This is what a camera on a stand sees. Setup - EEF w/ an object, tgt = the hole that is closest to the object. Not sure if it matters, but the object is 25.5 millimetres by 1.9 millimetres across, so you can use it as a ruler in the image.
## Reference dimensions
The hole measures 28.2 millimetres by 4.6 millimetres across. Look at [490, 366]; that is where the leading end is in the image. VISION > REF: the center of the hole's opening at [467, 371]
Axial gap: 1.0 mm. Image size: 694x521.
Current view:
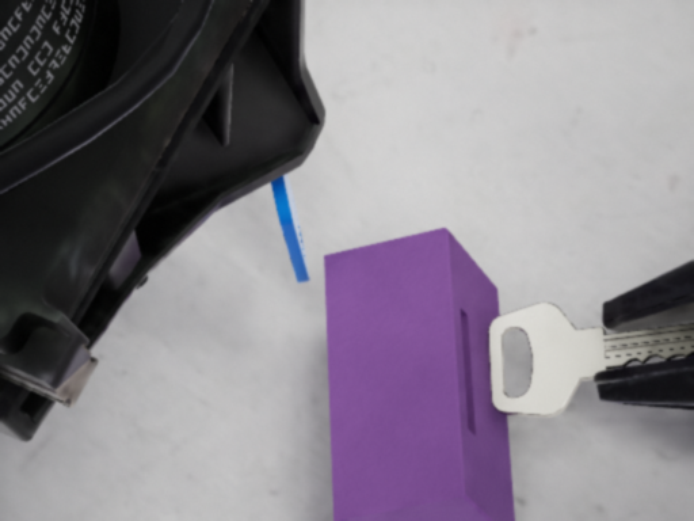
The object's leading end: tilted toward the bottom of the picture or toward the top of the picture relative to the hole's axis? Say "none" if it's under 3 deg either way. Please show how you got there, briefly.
Leading end at [490, 366]
30 mm back along its center line: [626, 349]
If it were straight, that would be at [624, 338]
The difference has a component of 11.3 px toward the bottom of the picture
At about 4.75 px/mm, that's 11.3 / 4.75 = 2.4 mm
Its back end leans asin(2.4 / 30) = 5° that way, so its leading end points toward the top of the picture
=> Up
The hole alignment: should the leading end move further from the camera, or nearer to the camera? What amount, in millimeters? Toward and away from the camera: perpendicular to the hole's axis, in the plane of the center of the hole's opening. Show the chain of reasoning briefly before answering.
Leading end at [490, 366], hole at [467, 371]
Gap along the axis ≈ 1.0 mm
Pushed straight in, it lands at [486, 367]
Its miss has a component of 18.8 px further from the camera
Scale that way ≈ 1.36 px/mm
Offset = 18.8 / 1.36 = 13.8 mm
=> 13.8 mm nearer
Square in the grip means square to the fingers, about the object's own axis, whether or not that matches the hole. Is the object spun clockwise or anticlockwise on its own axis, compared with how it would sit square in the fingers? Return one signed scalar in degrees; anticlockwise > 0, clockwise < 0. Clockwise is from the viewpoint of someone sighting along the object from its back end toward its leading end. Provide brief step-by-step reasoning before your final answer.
Across its leading end, its midline runs from [488, 321] to [492, 412]
Square in the fingers, that would run from [485, 319] to [495, 413]
So it's rolled about 11° clockwise
=> -11
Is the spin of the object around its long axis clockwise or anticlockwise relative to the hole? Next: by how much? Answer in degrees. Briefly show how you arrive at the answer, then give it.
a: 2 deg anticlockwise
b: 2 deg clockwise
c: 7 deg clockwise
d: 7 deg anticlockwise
Across its leading end, its midline runs from [488, 321] to [492, 412]
Matched to the hole, that would run from [490, 323] to [490, 410]
So it's rolled about 7° anticlockwise
=> d
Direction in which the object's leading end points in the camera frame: [-0.94, 0.13, 0.31]
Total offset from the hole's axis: 13.8 mm
